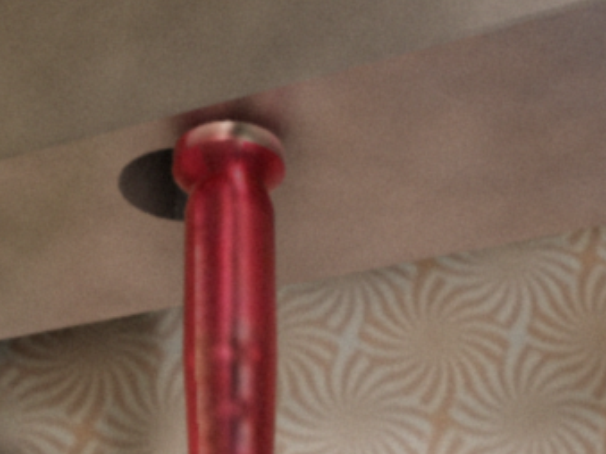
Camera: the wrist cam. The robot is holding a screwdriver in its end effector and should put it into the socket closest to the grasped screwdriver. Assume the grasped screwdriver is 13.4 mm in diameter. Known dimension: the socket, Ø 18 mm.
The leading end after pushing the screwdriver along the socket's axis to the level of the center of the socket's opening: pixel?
[229, 142]

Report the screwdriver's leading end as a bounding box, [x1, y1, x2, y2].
[173, 113, 285, 180]

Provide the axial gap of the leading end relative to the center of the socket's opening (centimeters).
0.1 cm

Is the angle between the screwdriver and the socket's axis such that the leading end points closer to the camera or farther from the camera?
farther

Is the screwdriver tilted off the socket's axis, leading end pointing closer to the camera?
no

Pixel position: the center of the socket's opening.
[188, 186]

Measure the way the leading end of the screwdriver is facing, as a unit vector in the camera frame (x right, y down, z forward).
[-0.02, -0.92, 0.39]

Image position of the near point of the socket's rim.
[187, 147]

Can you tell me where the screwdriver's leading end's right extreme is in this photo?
[284, 149]

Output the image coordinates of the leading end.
[229, 148]

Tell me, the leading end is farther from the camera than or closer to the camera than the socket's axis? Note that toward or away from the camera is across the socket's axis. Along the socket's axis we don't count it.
closer

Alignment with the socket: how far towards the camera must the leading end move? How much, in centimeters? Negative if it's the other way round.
-1.0

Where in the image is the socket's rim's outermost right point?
[257, 188]

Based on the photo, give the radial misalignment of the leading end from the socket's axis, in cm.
1.1 cm
